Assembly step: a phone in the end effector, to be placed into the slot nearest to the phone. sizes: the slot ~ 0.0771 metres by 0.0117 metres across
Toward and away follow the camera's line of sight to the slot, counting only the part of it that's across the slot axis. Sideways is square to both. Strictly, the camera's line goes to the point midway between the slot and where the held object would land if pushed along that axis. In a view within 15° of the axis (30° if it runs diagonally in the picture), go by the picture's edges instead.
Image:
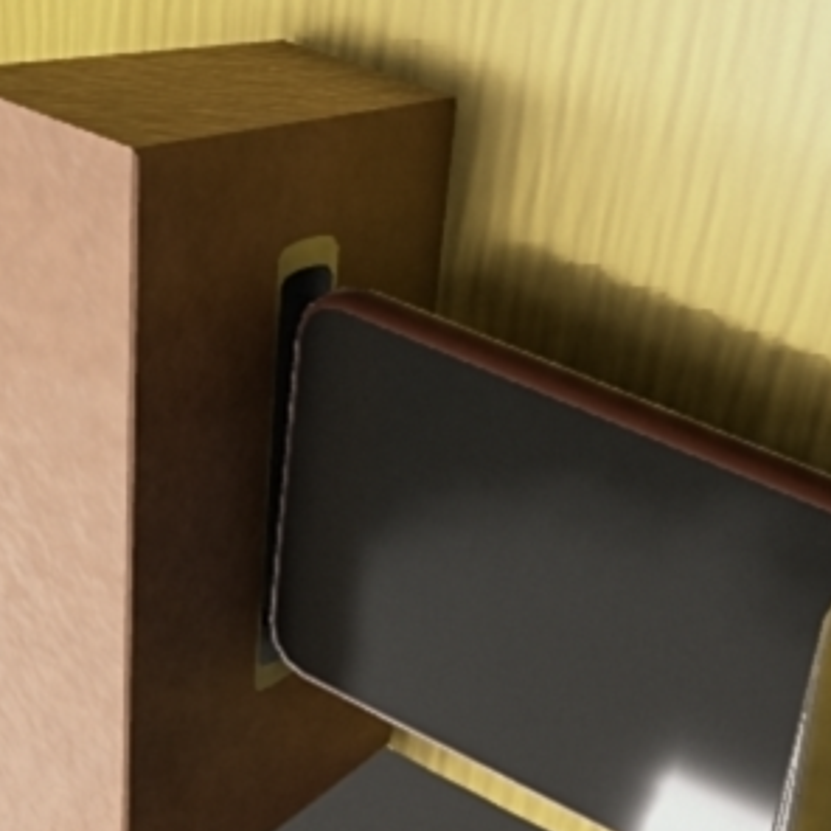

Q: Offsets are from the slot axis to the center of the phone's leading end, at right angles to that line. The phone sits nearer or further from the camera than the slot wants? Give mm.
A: Nearer, 2.6 mm.

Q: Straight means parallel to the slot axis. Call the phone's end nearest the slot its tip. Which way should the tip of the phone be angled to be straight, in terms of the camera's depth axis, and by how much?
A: Away from the camera, 2°

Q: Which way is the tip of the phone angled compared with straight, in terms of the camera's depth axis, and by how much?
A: Toward the camera, 2°
